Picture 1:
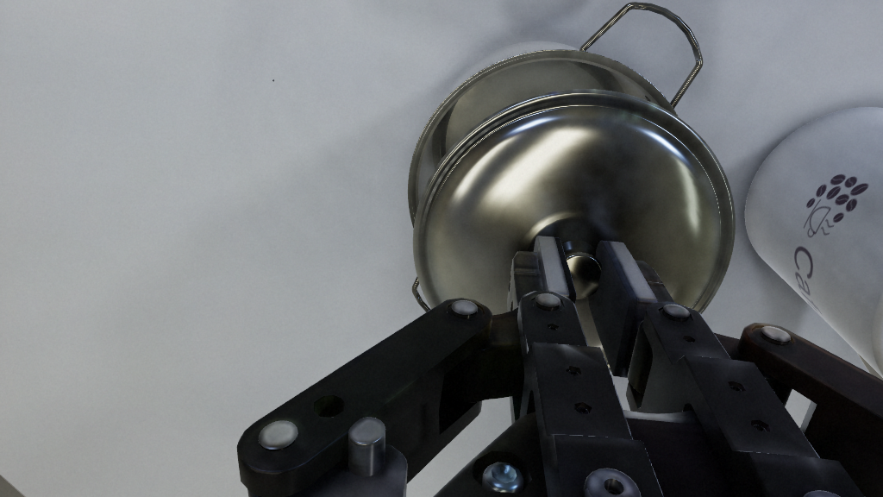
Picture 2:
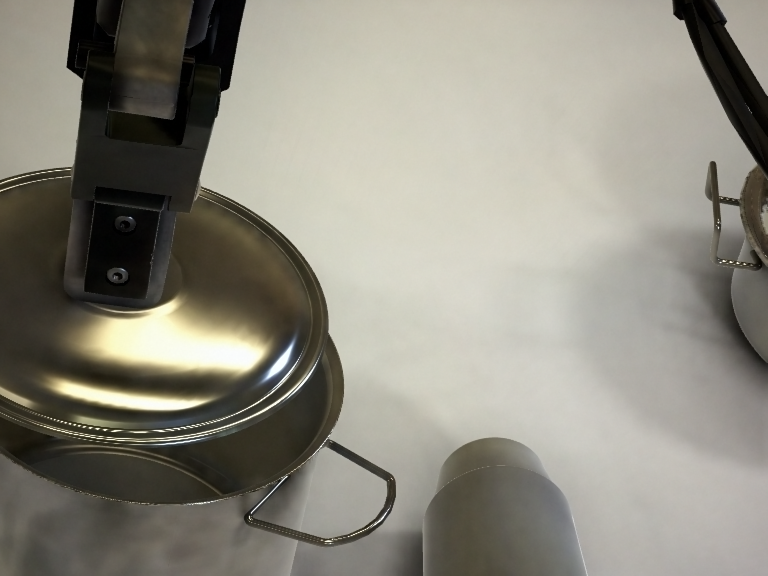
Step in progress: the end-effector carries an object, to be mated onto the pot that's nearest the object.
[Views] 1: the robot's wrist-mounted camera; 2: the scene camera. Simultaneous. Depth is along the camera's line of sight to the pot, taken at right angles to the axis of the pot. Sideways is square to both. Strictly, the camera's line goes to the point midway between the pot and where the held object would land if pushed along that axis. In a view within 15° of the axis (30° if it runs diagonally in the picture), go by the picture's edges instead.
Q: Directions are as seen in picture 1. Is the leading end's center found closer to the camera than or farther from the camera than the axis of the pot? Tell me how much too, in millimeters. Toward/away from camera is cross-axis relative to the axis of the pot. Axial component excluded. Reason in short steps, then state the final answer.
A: Picture 1: leading end at (569, 249), pot at (547, 197)
Picture 2: leading end at (117, 299), pot at (144, 360)
Let g be the gap along the axis, d the offset away from picture 1's camera, and s the offset to the right in picture 1
s ≈ 1.5 mm
In picture 1 it looks 17.3 mm out along the axis: 0.36 g + 0.93 d - 0.01 s = 17.3
In picture 2 it looks 12.5 mm out along the axis: 0.75 g - 0.3 d - 0.59 s = 12.5
Solving: g = 21.9 mm, d = 10.1 mm
Answer: 10.1 mm farther
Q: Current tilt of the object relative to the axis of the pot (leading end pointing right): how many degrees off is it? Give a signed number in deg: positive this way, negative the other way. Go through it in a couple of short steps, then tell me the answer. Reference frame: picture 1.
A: Leading end at (569, 249)
10 mm back along its center line: (573, 264)
If it were straight, that would be at (574, 264)
The difference has a component of 0.4 px left
At about 3.5 px/mm, that's 0.4 / 3.5 = 0.1 mm
Its tail end leans asin(0.1 / 10) = 1° that way, so its leading end points right
Answer: 1
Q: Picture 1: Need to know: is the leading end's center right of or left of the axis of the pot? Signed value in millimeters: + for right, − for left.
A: 1.5
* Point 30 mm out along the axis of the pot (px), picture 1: (558, 233)
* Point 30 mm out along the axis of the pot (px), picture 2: (161, 262)
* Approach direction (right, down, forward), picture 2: [-0.18, 0.76, 0.63]
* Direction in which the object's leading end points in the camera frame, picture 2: [-0.18, 0.76, 0.62]
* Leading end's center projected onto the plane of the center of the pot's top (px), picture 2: (106, 371)
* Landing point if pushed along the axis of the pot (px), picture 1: (560, 222)
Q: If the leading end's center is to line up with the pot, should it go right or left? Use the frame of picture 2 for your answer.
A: Right
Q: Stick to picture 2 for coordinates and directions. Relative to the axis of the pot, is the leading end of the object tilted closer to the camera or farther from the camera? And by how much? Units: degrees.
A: 0 degrees
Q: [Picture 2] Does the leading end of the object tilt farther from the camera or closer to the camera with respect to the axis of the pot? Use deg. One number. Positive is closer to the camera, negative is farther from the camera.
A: 0
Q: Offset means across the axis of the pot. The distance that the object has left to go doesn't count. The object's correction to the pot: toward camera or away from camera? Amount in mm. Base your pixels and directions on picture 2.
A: Away from camera, 5.9 mm.
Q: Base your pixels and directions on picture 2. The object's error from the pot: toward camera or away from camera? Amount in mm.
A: Toward camera, 5.9 mm.
